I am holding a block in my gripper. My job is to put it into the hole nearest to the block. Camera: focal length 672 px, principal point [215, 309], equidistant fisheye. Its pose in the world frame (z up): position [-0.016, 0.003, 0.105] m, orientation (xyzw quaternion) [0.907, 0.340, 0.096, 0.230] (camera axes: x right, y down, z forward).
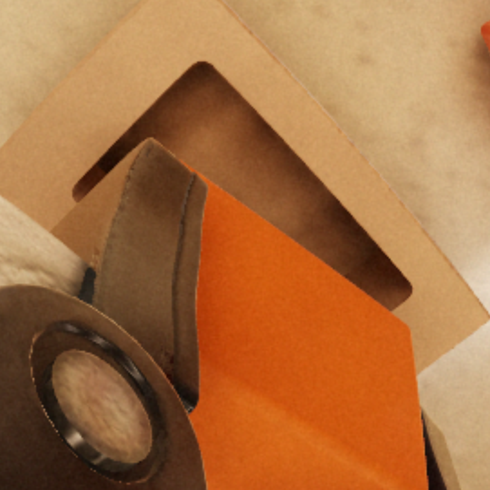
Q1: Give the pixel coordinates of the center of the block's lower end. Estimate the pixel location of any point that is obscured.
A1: [252, 293]
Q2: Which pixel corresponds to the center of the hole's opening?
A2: [249, 241]
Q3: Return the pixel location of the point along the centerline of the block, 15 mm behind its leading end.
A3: [241, 375]
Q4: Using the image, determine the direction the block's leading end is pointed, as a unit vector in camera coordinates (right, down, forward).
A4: [0.12, -0.59, 0.80]
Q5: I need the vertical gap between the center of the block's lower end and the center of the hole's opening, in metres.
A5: 0.0040 m
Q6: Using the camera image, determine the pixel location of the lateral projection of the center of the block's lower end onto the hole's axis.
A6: [251, 254]
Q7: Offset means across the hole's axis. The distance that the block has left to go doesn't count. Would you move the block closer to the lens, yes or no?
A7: Yes
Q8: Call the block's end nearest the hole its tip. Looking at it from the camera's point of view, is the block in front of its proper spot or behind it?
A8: behind
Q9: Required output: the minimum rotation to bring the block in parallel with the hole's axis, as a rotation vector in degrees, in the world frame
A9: [-11, 1, 0]
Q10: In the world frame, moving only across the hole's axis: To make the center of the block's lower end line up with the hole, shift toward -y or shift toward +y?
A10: +y
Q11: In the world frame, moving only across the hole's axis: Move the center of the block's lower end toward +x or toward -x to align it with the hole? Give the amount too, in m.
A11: -x, 0.0036 m
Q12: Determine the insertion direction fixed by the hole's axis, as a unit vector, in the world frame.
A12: [0.00, 0.00, -1.00]
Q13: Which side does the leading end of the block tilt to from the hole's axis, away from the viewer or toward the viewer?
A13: toward
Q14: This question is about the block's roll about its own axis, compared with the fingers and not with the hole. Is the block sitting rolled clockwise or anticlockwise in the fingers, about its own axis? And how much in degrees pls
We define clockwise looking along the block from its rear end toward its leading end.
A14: anticlockwise, 11 deg
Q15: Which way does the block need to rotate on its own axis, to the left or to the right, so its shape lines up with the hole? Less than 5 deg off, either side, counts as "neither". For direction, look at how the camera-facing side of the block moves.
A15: right
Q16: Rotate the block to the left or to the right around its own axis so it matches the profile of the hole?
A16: right
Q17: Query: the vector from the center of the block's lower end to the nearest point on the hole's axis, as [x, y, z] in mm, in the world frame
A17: [-3.6, 3.8, 0.0]
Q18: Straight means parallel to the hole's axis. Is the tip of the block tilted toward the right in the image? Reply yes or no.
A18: yes
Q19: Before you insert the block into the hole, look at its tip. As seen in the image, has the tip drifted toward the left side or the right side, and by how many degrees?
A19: The right side, 9 degrees
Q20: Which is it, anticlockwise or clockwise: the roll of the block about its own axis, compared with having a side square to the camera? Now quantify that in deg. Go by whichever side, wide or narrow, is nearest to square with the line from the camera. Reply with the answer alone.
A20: clockwise, 32 deg
